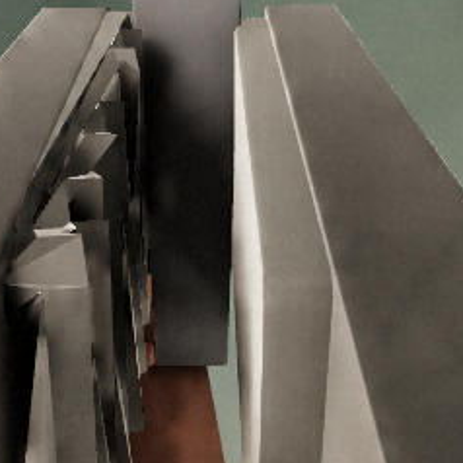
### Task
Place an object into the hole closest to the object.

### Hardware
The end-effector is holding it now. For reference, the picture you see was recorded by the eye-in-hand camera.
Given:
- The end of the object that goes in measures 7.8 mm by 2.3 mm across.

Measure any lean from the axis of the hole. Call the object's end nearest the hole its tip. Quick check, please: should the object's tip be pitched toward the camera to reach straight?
No
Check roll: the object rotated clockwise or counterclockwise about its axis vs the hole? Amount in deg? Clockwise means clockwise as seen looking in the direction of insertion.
Clockwise, 8 degrees
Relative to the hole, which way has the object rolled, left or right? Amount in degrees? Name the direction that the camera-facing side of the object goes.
Left, 8 degrees
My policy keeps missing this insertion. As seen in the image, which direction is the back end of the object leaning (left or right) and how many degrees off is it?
Left, 14 degrees
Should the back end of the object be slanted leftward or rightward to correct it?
It should be slanted rightward.
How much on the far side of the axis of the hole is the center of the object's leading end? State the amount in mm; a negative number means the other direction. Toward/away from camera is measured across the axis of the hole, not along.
-0.9
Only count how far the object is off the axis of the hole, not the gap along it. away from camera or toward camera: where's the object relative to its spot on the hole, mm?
toward camera, 0.9 mm
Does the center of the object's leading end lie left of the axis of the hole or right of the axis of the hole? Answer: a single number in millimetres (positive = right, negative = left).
8.7
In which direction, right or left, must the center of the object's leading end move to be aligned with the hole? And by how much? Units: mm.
Left, 8.7 mm
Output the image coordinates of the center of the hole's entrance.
x=106, y=347
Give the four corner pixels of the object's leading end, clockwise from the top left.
x=156, y=356, x=227, y=356, x=228, y=366, x=155, y=366
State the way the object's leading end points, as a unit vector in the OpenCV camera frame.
[0.01, 0.98, 0.20]
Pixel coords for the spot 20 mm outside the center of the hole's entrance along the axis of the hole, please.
x=143, y=172
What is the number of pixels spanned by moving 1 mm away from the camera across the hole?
6.2
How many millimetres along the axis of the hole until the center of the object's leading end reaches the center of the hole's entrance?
1.5 mm
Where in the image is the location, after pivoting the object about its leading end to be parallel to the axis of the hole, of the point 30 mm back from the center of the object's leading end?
x=267, y=79
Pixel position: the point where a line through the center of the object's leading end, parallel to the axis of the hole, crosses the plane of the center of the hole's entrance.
x=188, y=373
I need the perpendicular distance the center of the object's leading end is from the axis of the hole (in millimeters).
8.7 mm
